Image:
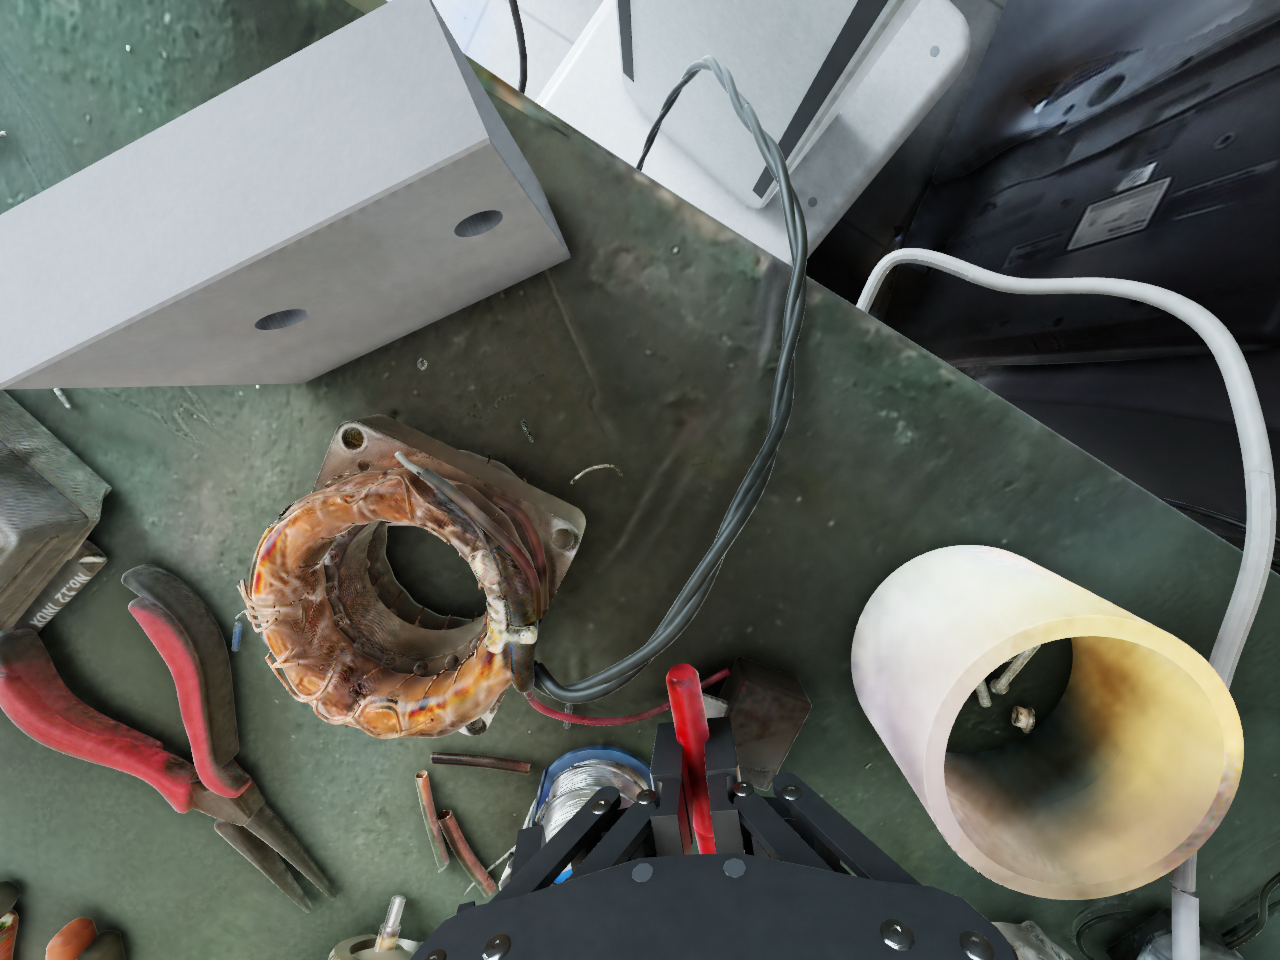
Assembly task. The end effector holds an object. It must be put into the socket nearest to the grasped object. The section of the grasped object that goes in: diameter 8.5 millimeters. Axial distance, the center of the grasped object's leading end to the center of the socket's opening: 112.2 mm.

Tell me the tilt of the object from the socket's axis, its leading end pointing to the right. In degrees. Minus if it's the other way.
+12
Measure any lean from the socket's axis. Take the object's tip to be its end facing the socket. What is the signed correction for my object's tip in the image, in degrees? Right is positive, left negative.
-12°
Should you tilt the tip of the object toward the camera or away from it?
away
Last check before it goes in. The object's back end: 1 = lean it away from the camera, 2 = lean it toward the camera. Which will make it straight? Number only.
2
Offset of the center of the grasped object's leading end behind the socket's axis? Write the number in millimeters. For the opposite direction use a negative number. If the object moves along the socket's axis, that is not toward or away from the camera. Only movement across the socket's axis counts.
-0.1
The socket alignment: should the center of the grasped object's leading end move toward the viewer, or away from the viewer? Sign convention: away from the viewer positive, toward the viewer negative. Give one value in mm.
+0.1
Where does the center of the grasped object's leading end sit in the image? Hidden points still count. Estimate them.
(681, 671)
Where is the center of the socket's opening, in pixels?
(478, 224)
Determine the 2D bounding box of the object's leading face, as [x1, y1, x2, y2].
[664, 661, 697, 682]
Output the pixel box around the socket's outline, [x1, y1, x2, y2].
[454, 210, 502, 237]
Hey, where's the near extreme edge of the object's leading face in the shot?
(685, 681)
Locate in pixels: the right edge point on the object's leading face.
(697, 666)
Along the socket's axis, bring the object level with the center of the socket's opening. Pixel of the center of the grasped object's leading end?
(478, 223)
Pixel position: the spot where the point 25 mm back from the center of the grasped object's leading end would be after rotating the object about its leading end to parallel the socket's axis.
(718, 753)
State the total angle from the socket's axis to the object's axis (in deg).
13
